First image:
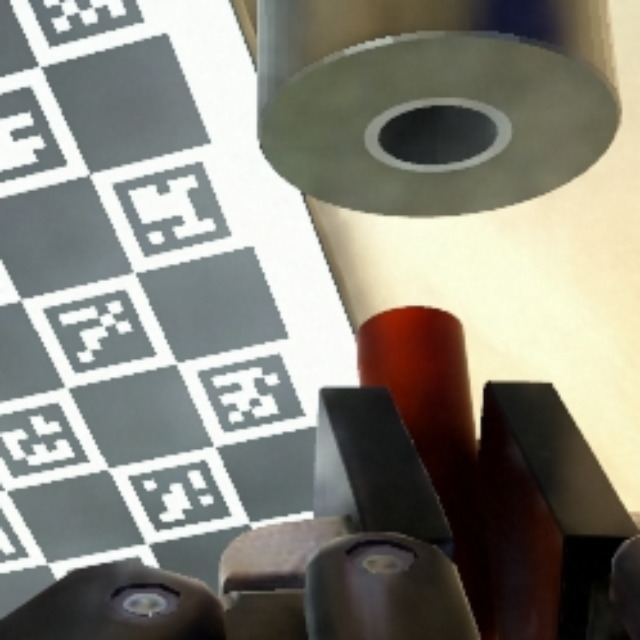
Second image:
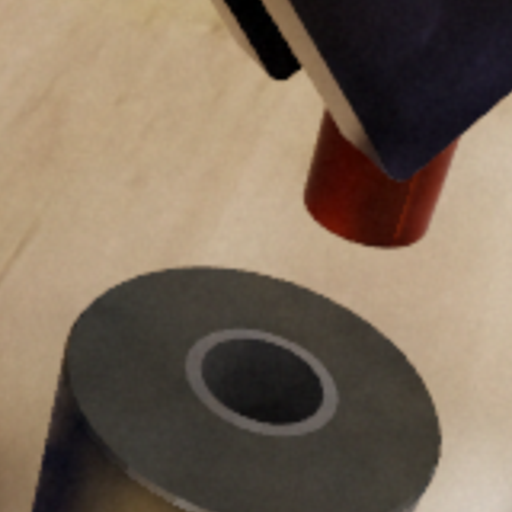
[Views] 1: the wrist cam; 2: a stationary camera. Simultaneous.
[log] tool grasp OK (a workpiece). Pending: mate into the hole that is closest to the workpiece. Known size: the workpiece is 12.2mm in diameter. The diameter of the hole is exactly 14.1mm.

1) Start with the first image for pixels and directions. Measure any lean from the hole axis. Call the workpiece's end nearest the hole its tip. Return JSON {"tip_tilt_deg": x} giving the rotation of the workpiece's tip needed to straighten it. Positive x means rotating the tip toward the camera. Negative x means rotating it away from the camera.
{"tip_tilt_deg": 4}
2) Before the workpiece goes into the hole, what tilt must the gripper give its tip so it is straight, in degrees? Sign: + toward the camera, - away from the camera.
+4°
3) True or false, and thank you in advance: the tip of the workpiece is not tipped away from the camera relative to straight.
False
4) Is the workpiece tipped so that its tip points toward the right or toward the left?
Its tip points toward the left.
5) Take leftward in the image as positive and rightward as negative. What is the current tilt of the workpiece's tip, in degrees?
2°
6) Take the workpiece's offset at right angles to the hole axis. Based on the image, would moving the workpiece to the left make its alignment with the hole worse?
Yes
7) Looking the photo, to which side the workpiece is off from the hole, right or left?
Left
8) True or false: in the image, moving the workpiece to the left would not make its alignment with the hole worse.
False
